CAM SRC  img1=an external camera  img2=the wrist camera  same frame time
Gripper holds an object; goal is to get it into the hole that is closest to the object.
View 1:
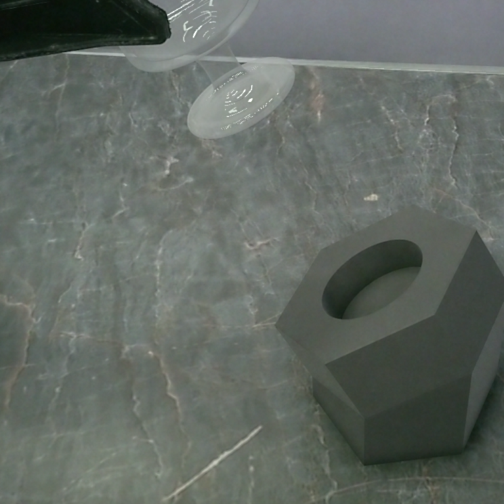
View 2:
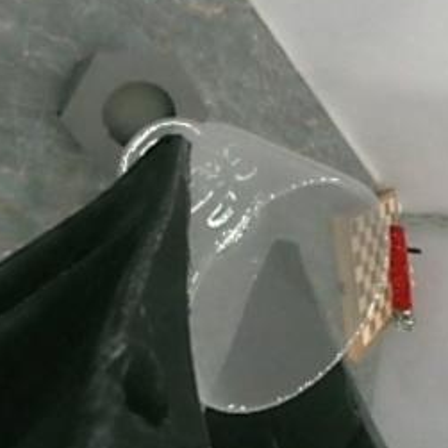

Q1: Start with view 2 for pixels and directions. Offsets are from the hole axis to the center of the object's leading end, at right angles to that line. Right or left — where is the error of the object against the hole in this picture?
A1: Right
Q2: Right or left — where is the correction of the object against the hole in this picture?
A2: Left
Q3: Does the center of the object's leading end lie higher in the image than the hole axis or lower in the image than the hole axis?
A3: lower
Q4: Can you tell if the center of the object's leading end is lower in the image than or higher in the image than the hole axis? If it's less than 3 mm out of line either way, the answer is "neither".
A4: lower
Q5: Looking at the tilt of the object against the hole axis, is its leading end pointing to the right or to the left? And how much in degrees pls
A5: 6° left
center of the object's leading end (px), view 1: [242, 101]
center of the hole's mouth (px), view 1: [371, 278]
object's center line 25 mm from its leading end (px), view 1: [216, 58]
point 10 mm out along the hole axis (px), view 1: [362, 264]
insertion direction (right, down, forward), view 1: [0.53, 0.72, 0.45]
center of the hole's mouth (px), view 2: [140, 116]
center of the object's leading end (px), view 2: [173, 168]
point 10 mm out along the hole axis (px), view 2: [142, 118]
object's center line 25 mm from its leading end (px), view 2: [189, 184]
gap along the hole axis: 123.0 mm
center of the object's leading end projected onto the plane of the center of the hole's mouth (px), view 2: [145, 122]
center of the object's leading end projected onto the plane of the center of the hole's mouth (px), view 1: [367, 286]
